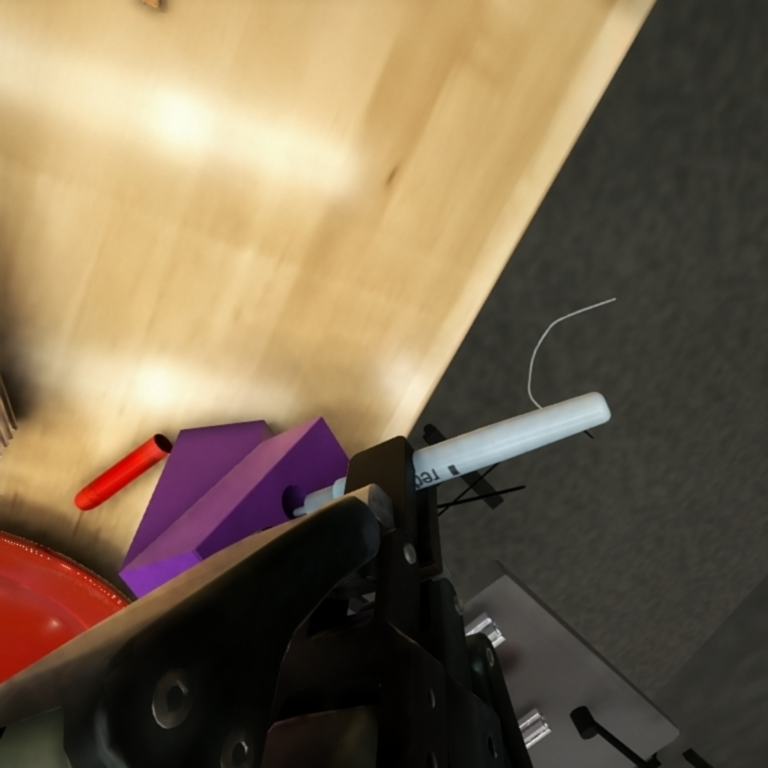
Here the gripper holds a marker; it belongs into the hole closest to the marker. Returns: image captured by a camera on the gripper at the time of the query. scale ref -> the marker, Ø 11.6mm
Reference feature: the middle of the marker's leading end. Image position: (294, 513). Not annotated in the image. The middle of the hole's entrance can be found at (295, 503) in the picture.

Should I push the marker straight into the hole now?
No. Tilt the marker's rear end 4° toward the camera, pivoting on its leading end. Shift the marker 3.3 mm up in the image and 2.4 mm away from the camera. Then push it straight in.
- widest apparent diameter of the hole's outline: 38 px
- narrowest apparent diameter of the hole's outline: 26 px
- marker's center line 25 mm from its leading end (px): (349, 494)
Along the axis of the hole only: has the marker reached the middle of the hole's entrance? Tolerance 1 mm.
yes
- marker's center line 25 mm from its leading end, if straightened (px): (347, 496)
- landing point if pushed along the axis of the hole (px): (293, 513)
